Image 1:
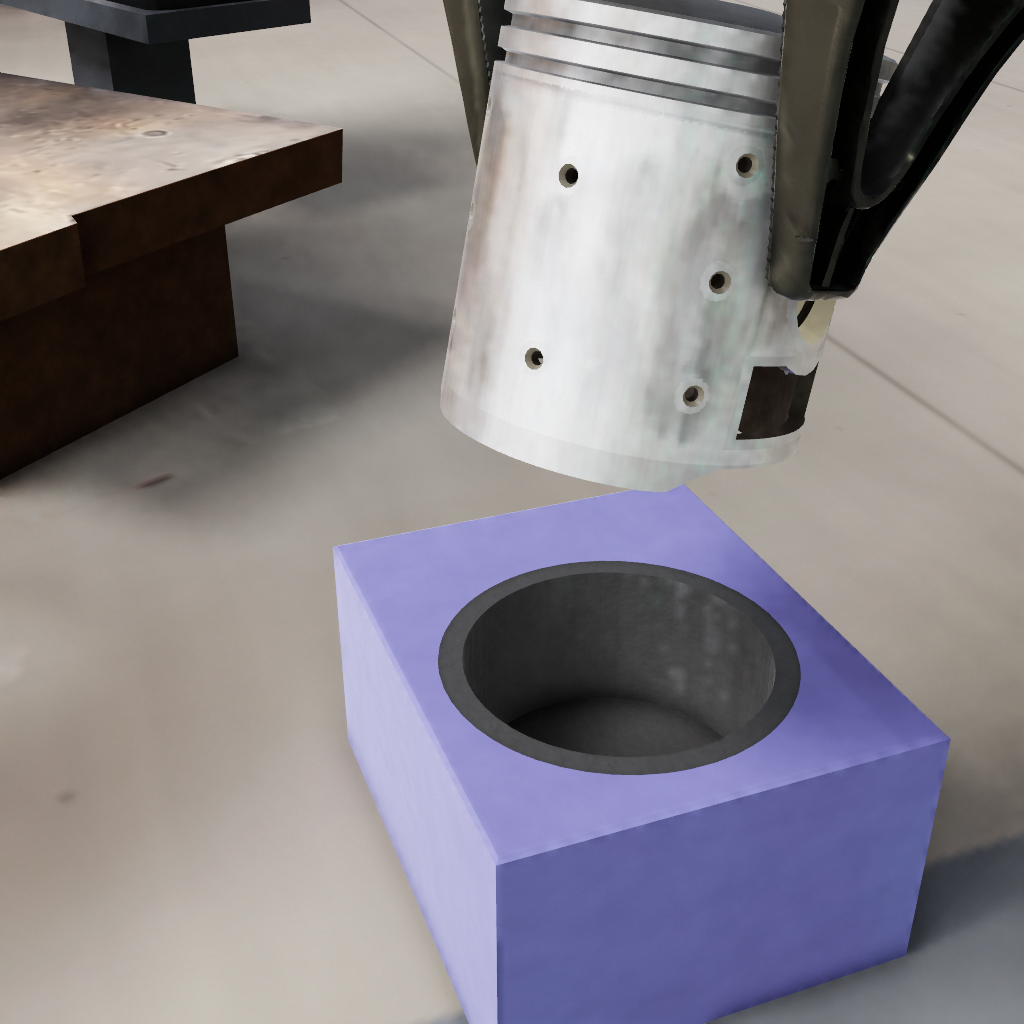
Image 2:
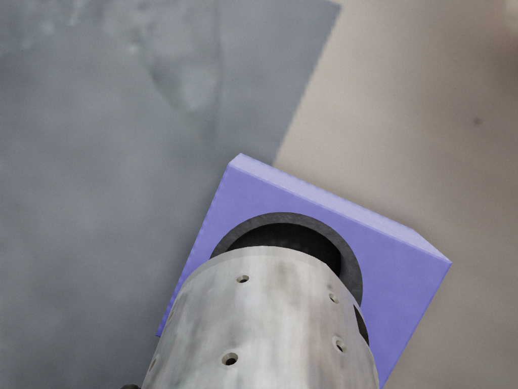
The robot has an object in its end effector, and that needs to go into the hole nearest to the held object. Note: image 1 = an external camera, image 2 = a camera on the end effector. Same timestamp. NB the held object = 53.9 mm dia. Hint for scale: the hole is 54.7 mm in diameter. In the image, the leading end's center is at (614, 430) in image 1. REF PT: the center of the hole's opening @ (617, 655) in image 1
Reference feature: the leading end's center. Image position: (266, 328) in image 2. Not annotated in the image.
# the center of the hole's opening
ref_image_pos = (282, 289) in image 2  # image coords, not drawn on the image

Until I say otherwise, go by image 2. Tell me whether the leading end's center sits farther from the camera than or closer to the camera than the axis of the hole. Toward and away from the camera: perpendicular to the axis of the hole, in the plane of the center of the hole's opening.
Closer
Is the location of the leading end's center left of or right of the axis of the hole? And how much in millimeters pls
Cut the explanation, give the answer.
Left, 4.9 mm
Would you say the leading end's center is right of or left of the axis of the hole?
Left
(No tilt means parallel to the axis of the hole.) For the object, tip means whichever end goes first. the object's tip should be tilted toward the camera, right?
no
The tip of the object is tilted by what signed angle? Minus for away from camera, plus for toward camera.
+14°
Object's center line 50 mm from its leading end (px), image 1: (686, 90)
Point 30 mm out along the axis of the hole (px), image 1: (624, 507)
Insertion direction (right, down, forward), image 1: [0.00, 0.87, 0.49]
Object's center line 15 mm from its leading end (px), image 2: (264, 370)
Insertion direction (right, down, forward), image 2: [0.05, -0.18, 0.98]
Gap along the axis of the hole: 48.7 mm
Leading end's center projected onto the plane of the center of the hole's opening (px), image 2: (270, 268)
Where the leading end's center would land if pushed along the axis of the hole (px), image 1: (604, 688)
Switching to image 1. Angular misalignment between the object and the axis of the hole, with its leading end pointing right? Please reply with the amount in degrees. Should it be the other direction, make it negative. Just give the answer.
-9
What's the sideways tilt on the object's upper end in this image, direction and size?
Right, 9°
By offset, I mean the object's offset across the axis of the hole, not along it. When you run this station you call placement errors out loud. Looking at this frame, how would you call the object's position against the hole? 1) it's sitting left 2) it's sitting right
1
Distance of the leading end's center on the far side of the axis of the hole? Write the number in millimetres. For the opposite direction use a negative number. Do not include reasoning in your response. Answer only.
-9.8
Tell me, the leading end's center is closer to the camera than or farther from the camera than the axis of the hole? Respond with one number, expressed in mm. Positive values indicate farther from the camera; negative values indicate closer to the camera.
-9.8
